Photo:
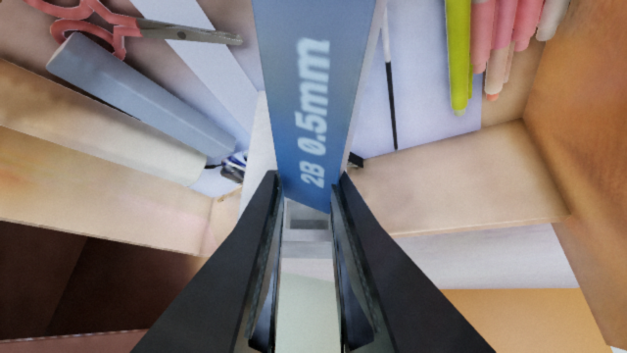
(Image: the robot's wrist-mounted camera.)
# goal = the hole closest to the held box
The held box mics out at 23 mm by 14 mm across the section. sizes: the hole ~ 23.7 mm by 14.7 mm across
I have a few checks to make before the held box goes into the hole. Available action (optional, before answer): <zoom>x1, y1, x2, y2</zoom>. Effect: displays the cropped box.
<zoom>170, 20, 450, 300</zoom>
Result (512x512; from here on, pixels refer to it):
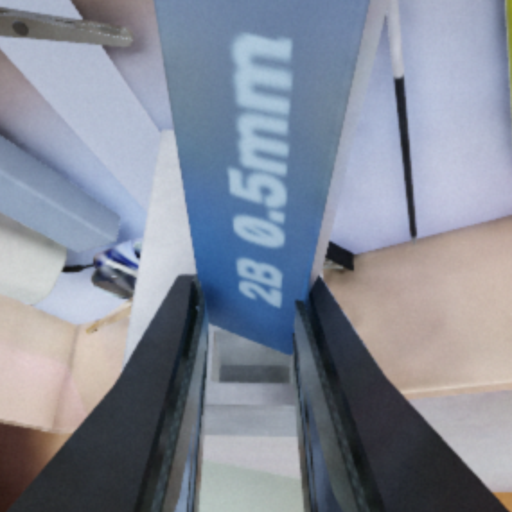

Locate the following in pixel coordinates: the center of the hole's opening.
[256, 356]

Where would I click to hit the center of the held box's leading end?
[258, 316]

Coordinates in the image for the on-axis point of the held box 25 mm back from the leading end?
[261, 253]

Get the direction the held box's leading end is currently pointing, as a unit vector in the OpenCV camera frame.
[-0.03, 0.55, 0.83]

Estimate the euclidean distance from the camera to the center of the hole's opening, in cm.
11.9 cm

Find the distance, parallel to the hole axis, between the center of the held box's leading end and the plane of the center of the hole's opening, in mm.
15 mm

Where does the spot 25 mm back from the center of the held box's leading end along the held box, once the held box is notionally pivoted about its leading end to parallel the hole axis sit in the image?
[261, 264]

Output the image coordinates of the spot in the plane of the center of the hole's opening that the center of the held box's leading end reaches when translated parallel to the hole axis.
[257, 337]

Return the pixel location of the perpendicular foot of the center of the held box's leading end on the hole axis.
[257, 336]

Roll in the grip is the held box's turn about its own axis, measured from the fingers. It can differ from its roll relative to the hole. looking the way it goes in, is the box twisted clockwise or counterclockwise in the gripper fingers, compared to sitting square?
clockwise

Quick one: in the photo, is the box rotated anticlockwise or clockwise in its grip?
It's rotated clockwise in its grip.

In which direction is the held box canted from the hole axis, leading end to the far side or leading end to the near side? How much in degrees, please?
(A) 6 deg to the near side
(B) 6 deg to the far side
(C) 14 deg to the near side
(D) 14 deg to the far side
A

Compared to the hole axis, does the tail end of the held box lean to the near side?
no

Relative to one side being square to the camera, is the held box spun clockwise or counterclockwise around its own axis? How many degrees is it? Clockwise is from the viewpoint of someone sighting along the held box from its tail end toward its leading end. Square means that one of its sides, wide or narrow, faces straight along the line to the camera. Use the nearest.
21 deg clockwise

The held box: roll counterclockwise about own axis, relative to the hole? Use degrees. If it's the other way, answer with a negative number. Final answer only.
-22

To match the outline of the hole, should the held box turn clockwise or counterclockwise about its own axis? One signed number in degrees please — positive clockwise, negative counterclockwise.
-22

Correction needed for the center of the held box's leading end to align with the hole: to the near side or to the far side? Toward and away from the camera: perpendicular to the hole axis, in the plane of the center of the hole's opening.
near side

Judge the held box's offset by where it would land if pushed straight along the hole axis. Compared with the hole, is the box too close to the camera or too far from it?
Too far
